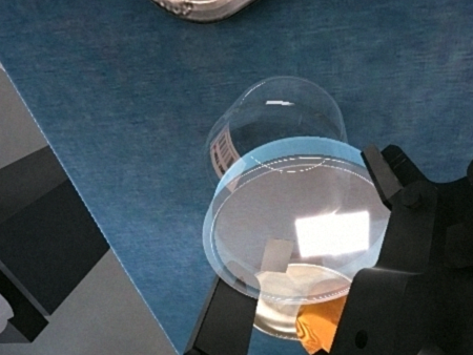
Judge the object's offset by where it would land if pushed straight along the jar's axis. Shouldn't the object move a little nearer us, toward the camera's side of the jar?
Yes
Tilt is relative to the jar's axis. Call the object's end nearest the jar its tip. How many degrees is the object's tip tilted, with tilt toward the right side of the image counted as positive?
-6°
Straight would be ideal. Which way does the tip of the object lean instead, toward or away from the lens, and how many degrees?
Away from the lens, 3°
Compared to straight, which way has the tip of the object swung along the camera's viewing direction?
Away from the camera
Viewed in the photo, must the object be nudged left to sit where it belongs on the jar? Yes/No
Yes
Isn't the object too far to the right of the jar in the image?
Yes
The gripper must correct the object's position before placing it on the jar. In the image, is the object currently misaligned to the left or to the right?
To the right
